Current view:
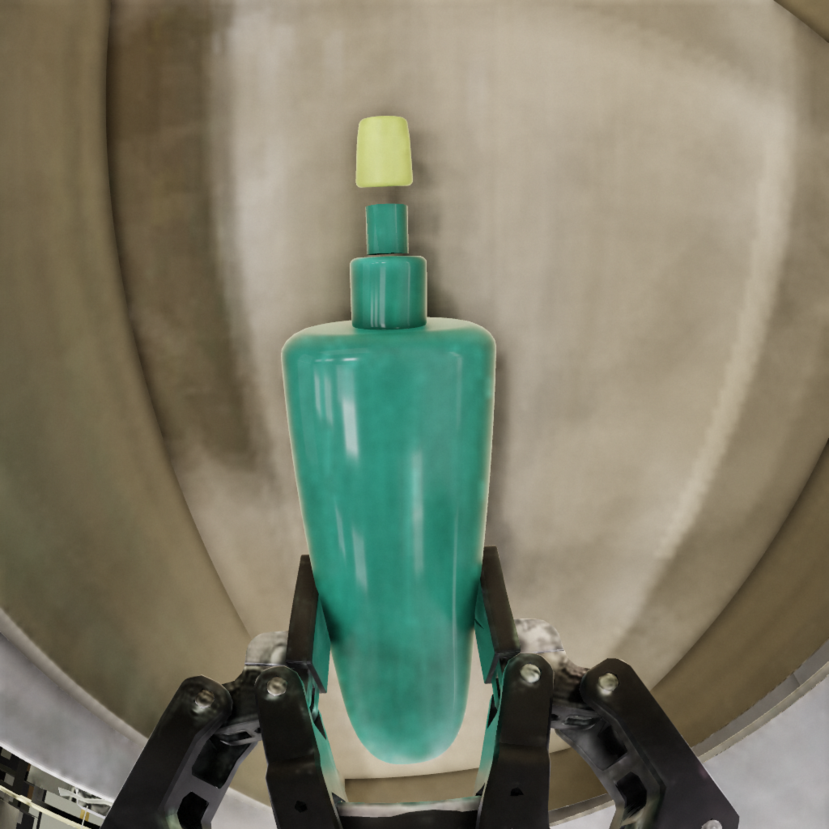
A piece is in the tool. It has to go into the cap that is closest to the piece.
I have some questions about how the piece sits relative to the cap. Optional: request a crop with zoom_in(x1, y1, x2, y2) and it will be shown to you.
zoom_in(300, 140, 480, 320)
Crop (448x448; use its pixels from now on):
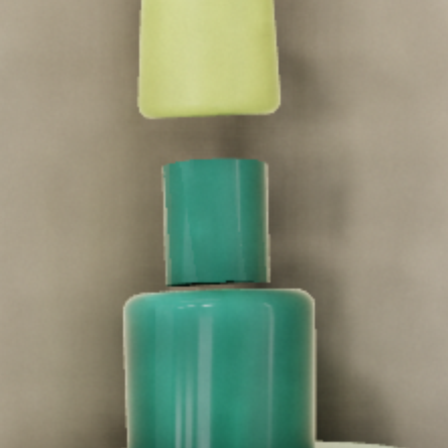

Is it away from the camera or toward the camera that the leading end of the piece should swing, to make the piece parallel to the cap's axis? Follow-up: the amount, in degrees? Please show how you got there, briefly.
Leading end at [214, 165]
10 mm back along its center line: [217, 281]
If it were straight, that would be at [217, 280]
The difference has a component of 3.5 px toward the camera
At about 1.88 px/mm, that's 3.5 / 1.88 = 1.9 mm
Its tail end leans asin(1.9 / 10) = 11° that way, so its leading end points away from the camera
Final answer: toward, 11°

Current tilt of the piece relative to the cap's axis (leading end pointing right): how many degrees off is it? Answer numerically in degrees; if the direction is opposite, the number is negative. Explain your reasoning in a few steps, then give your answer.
Leading end at [214, 165]
10 mm back along its center line: [217, 281]
If it were straight, that would be at [217, 280]
The difference has a component of 0.6 px left
At about 11.91 px/mm, that's 0.6 / 11.91 = 0.1 mm
Its tail end leans asin(0.1 / 10) = 1° that way, so its leading end points right
Final answer: 1

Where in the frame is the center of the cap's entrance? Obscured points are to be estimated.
[209, 115]

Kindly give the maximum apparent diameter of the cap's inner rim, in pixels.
115 px

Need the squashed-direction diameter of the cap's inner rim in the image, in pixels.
2 px

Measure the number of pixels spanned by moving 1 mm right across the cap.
12.0

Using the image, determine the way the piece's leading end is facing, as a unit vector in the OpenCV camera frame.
[-0.02, -0.94, -0.35]

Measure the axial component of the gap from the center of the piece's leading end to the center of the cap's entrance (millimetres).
4.3 mm

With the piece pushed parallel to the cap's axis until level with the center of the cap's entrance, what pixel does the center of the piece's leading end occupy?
[213, 115]
